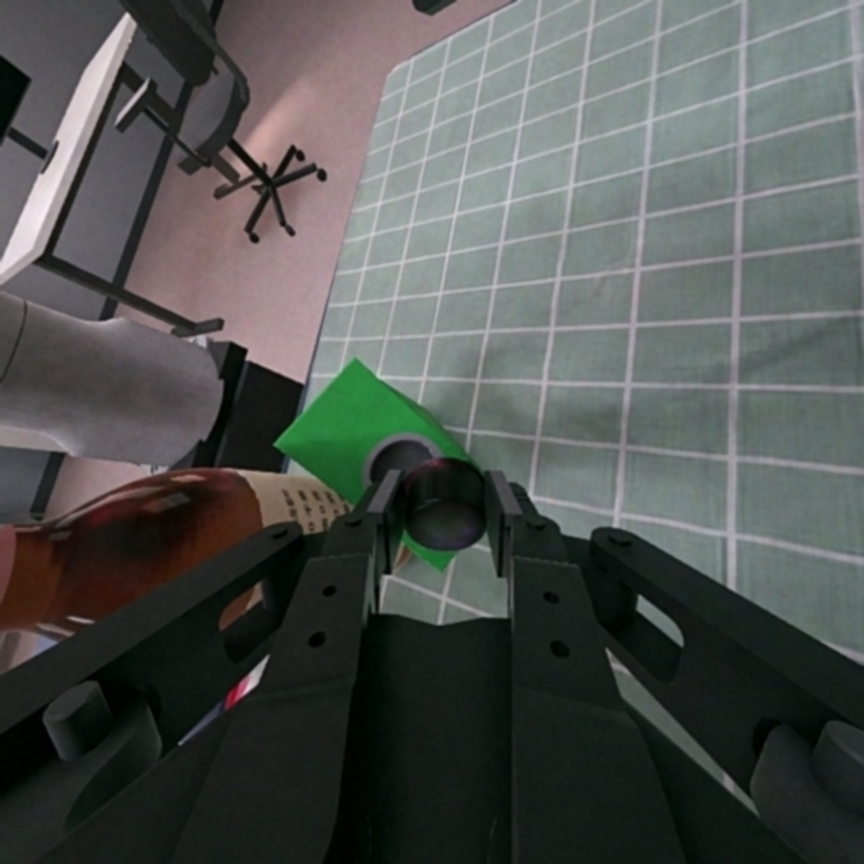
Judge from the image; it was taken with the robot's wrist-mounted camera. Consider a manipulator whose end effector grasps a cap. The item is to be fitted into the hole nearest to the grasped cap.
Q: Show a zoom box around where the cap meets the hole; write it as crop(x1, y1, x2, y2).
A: crop(350, 330, 570, 550)
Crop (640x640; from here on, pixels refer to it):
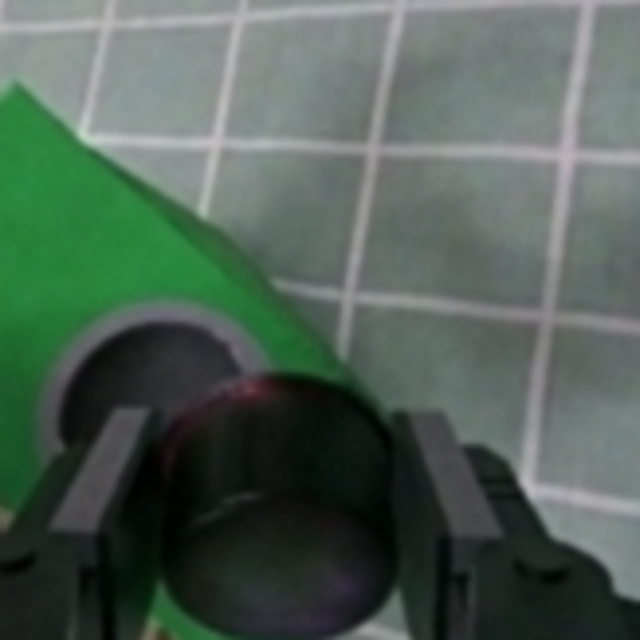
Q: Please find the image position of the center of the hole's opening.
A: [164, 424]
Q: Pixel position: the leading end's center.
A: [277, 458]
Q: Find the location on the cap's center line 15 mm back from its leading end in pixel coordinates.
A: [278, 544]
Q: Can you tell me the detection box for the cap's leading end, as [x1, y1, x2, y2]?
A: [161, 369, 395, 534]
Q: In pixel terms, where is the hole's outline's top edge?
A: [163, 320]
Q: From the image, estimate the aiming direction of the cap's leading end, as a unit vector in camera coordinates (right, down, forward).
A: [0.03, -0.59, 0.81]
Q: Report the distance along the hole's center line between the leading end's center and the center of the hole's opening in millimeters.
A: Can't tell exactly from nearly end-on: about 18 to 34 mm. A side view would settle it.
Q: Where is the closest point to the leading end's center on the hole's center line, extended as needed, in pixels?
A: [190, 465]
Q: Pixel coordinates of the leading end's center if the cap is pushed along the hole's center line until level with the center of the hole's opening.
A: [236, 419]
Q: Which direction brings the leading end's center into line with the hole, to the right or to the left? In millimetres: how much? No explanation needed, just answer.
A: 12.7 mm left
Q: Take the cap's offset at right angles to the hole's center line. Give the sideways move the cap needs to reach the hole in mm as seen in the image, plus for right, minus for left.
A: -12.7 mm
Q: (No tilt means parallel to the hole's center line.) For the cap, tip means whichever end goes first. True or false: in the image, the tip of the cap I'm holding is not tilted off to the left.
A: True
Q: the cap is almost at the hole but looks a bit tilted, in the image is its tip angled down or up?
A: its tip is angled up.
